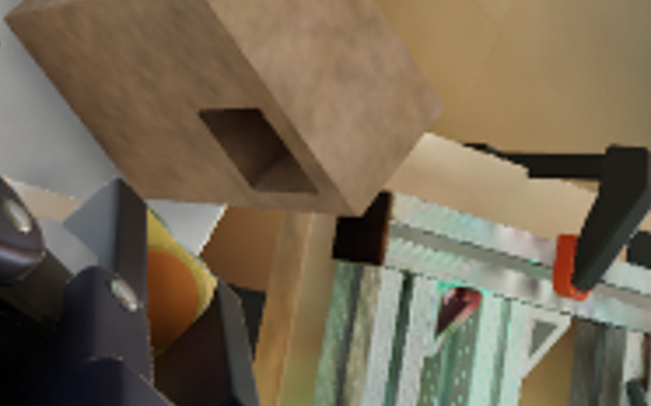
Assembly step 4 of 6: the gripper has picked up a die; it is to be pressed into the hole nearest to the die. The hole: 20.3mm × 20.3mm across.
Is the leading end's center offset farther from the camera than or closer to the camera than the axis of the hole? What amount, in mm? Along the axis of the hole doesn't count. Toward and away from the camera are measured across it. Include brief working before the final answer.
Leading end at [179, 240], hole at [256, 151]
Gap along the axis ≈ 24.2 mm
Pushed straight in, it lands at [265, 142]
Its miss has a component of 13.2 px closer to the camera
Scale that way ≈ 2.48 px/mm
Offset = 13.2 / 2.48 = 5.3 mm
=> Closer, 5.3 mm
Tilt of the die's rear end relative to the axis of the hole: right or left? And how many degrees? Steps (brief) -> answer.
Leading end at [179, 240]
10 mm back along its center line: [135, 283]
If it were straight, that would be at [140, 284]
The difference has a component of 4.7 px left
At about 6.17 px/mm, that's 4.7 / 6.17 = 0.8 mm
Its rear end leans asin(0.8 / 10) = 5° that way, so its leading end points right
=> Left, 5°
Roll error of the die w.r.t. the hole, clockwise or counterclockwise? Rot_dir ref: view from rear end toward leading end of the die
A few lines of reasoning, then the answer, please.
Across its leading end, its midline runs from [140, 200] to [216, 278]
Matched to the hole, that would run from [142, 201] to [215, 276]
So it's rolled about 5° counterclockwise
=> Counterclockwise
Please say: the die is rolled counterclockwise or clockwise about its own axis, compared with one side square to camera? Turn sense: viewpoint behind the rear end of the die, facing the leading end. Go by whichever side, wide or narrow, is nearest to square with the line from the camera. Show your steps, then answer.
Across its leading end, its midline runs from [140, 200] to [216, 278]
Square to the camera, that would run from [139, 197] to [219, 283]
So it's rolled about 21° clockwise
=> Clockwise
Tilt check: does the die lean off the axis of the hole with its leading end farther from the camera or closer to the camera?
Closer
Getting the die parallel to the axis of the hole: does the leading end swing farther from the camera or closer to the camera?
Farther
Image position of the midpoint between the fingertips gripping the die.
[131, 279]
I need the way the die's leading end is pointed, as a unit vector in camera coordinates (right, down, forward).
[0.72, -0.68, 0.14]
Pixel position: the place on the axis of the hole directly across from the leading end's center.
[171, 247]
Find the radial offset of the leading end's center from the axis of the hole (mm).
5.3 mm
